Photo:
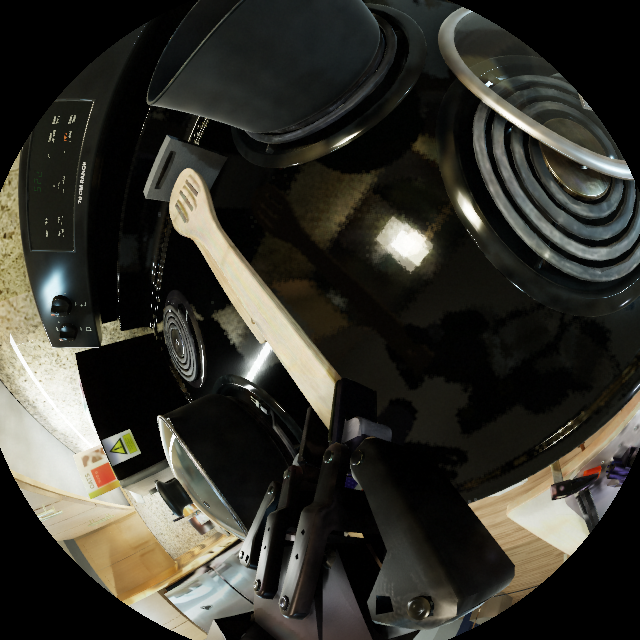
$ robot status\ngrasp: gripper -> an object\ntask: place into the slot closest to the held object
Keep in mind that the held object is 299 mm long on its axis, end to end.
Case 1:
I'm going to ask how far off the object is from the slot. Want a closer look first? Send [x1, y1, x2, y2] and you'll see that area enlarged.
[130, 90, 290, 250]
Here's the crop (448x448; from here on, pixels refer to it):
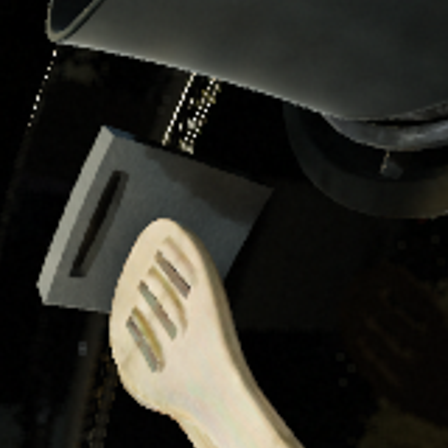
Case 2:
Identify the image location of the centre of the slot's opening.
(99, 225)
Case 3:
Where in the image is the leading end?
(131, 263)
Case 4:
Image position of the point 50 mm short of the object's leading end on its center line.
(164, 315)
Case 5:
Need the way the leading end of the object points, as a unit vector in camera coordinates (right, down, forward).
[-0.62, -0.73, 0.28]
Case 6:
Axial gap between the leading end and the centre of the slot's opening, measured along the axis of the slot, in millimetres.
Can't tell exactly at this size: probably 0 to 30 mm. A closer look would help.
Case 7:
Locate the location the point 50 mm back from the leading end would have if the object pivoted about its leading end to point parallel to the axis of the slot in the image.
(166, 315)
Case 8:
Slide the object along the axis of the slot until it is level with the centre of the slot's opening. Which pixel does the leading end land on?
(124, 251)
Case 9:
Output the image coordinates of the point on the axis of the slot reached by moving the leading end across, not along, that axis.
(106, 236)
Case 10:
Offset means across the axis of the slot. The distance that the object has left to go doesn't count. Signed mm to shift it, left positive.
3.6 mm
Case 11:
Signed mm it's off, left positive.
-3.6 mm
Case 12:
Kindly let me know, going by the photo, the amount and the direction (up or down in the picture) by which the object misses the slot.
Down, 17.1 mm
